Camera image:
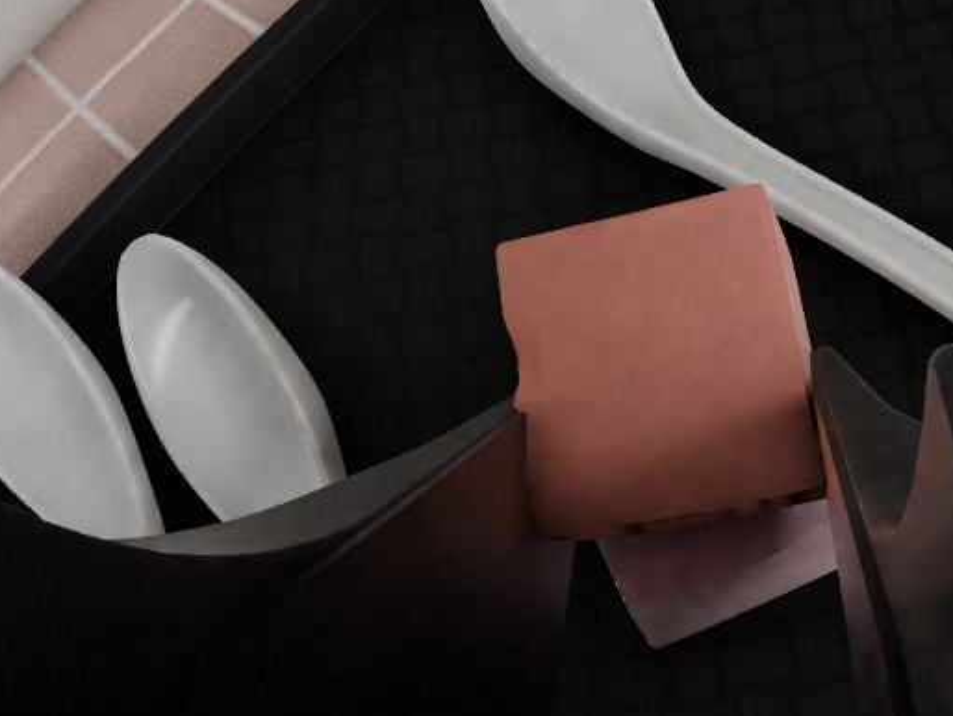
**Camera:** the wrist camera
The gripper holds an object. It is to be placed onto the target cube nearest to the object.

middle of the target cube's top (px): (692, 468)
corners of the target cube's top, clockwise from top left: (540, 416), (750, 325), (854, 517), (626, 621)
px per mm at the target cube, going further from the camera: 6.5
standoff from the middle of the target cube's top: 7 mm
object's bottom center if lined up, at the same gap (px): (688, 454)
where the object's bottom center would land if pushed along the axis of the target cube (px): (703, 410)
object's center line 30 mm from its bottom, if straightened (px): (678, 301)
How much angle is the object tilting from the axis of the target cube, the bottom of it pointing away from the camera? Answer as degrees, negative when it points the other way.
12
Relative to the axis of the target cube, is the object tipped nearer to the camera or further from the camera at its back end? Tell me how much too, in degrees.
nearer, 12°
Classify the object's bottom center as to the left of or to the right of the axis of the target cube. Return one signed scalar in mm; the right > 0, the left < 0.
4
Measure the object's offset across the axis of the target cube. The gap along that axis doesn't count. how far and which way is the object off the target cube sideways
4 mm right
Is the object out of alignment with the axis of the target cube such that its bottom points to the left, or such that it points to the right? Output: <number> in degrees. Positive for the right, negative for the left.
9
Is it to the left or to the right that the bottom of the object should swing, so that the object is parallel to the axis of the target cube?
left
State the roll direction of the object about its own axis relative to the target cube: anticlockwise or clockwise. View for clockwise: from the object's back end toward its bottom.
clockwise
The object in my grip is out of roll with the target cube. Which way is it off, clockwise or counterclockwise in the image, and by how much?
Clockwise, by 16°.
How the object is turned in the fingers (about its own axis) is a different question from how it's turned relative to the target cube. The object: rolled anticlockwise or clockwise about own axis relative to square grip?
anticlockwise
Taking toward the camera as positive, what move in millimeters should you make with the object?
8 mm
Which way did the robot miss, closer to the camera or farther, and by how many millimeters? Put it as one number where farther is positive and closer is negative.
+8 mm
